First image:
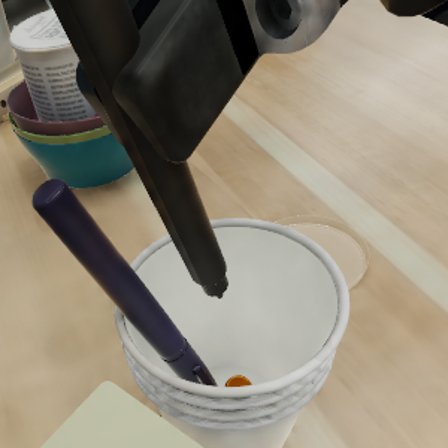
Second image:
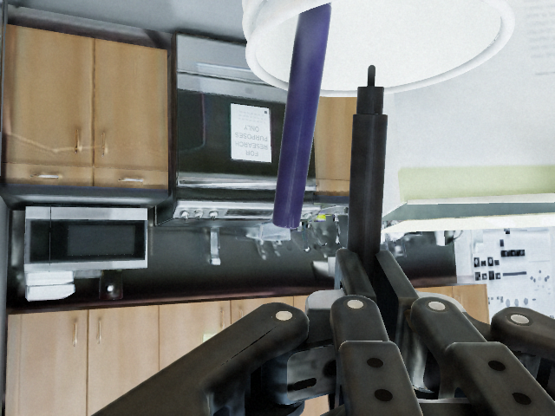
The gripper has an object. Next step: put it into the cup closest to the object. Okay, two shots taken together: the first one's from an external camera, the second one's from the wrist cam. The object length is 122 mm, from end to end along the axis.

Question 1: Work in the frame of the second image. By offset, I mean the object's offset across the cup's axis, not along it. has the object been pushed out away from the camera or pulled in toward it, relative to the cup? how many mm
pushed out away from the camera, 3.6 mm
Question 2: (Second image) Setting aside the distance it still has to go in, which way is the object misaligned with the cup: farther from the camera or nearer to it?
Farther
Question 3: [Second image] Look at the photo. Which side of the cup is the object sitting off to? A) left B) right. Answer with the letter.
A
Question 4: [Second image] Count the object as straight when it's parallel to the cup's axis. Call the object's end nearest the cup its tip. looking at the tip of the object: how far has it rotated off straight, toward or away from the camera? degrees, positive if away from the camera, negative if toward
-14.5°
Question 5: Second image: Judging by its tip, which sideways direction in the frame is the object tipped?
Right
